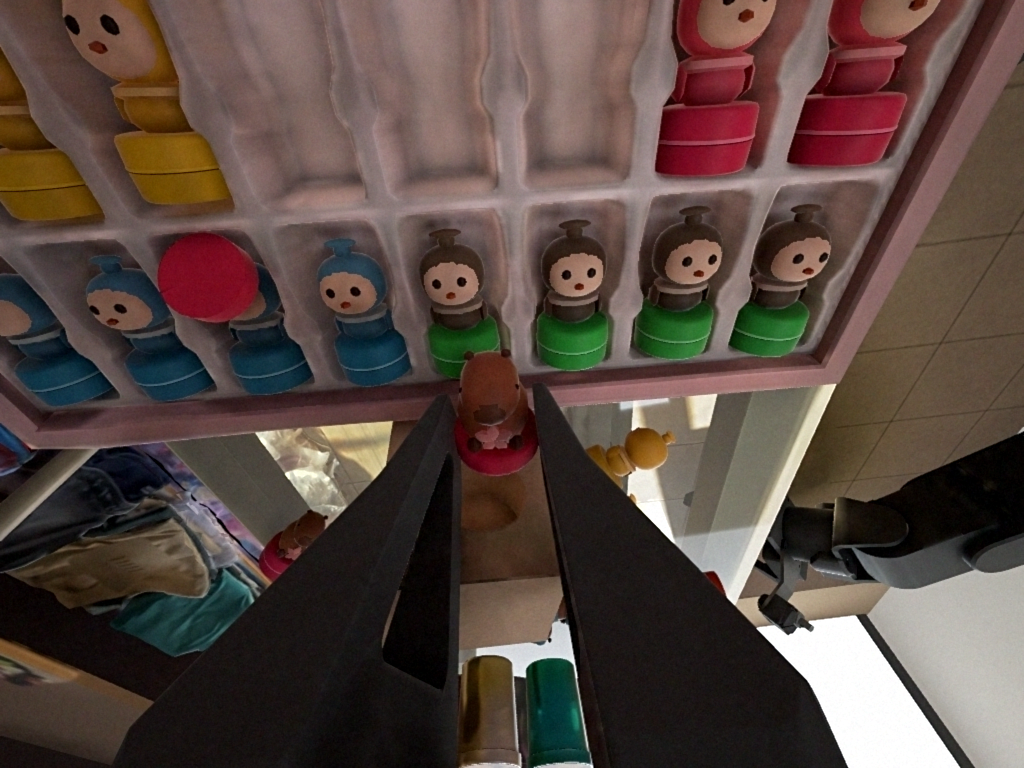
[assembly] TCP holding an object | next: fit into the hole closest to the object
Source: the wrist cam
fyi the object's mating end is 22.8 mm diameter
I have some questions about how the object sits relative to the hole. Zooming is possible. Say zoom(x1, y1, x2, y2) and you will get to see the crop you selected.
zoom(370, 270, 690, 590)
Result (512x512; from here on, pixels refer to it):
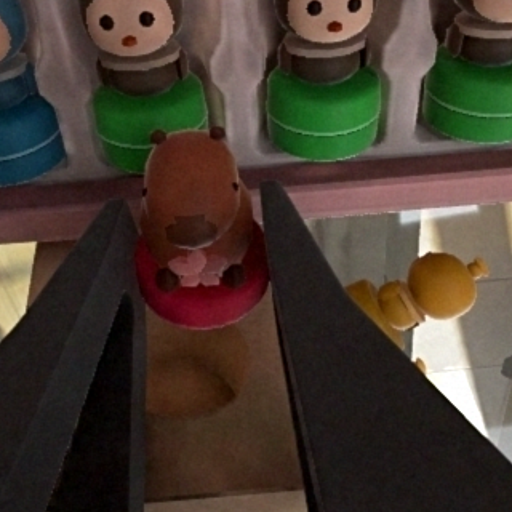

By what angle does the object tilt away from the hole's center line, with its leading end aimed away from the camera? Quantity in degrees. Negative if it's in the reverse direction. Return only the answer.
11

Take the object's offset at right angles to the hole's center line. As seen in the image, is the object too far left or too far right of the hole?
Too far right

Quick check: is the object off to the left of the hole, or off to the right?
It's off to the right.

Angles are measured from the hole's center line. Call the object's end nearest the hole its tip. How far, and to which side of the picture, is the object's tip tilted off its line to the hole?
8° to the right

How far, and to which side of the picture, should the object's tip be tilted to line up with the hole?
8° to the left
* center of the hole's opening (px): (181, 355)
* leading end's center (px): (204, 270)
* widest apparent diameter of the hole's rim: 139 px
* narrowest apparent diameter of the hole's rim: 114 px
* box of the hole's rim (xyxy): [111, 303, 250, 418]
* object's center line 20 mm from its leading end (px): (194, 192)
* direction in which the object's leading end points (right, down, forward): [0.05, 0.67, 0.74]
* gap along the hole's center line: 23.0 mm
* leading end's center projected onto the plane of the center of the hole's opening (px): (194, 355)
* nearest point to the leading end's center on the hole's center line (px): (189, 270)
